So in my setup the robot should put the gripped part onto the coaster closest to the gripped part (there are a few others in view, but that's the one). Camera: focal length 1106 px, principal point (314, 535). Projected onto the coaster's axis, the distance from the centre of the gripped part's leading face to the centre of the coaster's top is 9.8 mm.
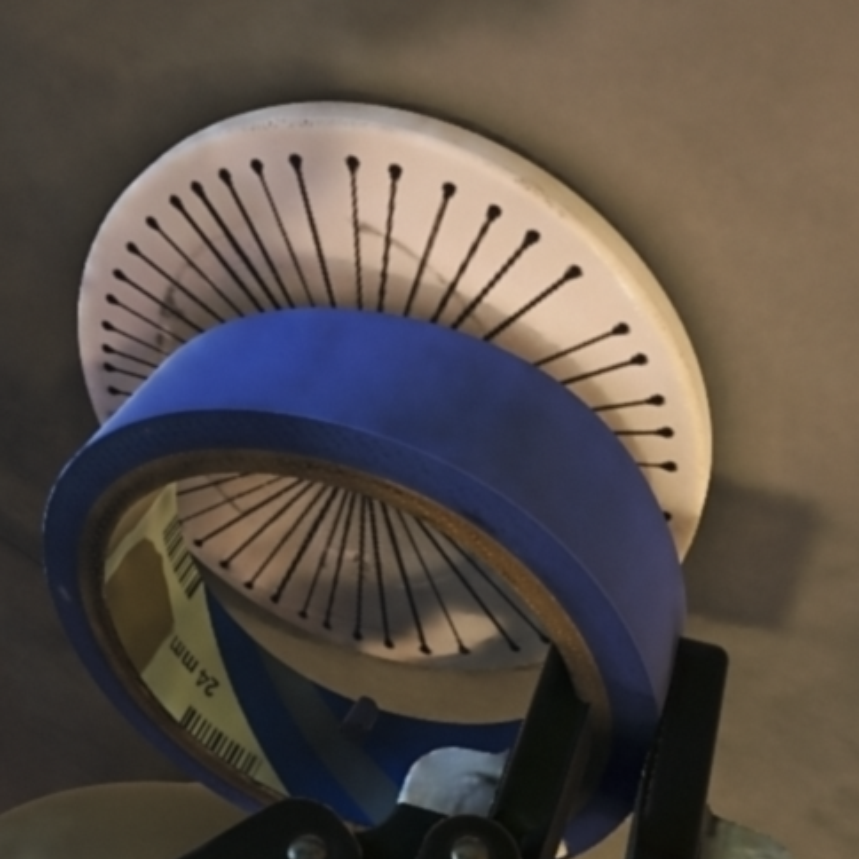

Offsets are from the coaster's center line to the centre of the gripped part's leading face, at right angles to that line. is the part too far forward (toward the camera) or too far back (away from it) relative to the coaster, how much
too far back, 11.6 mm
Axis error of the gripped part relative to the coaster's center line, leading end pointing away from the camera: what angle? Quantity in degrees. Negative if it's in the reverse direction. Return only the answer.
+2
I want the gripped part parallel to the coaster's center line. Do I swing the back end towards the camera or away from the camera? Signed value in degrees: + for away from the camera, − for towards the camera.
+2
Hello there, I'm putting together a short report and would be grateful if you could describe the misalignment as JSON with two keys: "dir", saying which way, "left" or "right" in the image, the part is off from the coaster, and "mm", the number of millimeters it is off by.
{"dir": "right", "mm": 12.7}
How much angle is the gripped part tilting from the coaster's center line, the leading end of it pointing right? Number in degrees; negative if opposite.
0
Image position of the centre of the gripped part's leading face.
(383, 566)
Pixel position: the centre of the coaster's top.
(360, 444)
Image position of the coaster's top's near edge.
(503, 171)
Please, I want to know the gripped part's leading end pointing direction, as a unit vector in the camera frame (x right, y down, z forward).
[0.38, -0.63, 0.67]
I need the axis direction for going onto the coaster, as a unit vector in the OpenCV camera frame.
[0.40, -0.65, 0.65]
